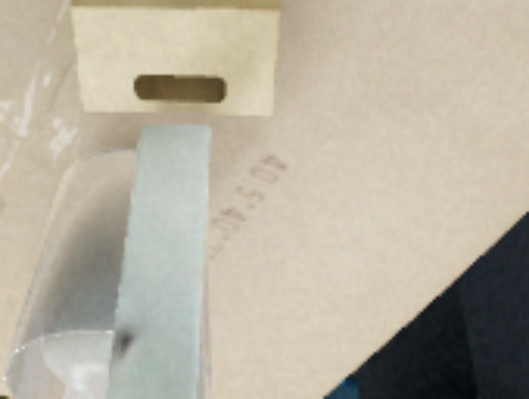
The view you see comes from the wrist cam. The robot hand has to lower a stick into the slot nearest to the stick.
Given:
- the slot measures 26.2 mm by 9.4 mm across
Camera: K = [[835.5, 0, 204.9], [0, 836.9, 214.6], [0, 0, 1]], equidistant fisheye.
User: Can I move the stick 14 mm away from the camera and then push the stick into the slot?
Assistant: No. That move goes the wrong way. Turn the stick 5.7° clockwise, as seen from its back end. Move the stick 14 mm towards the camera. Then guide it straight in.
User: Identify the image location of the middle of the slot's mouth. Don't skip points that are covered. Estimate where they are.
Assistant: x=180, y=88
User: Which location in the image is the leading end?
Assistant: x=175, y=128
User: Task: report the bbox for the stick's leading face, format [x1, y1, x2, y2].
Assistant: [140, 122, 210, 135]
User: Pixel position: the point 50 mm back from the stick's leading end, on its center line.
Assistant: x=161, y=262
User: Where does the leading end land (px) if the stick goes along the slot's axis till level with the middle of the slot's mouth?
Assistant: x=175, y=125
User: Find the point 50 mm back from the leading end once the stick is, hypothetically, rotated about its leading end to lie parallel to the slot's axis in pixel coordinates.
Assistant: x=161, y=259
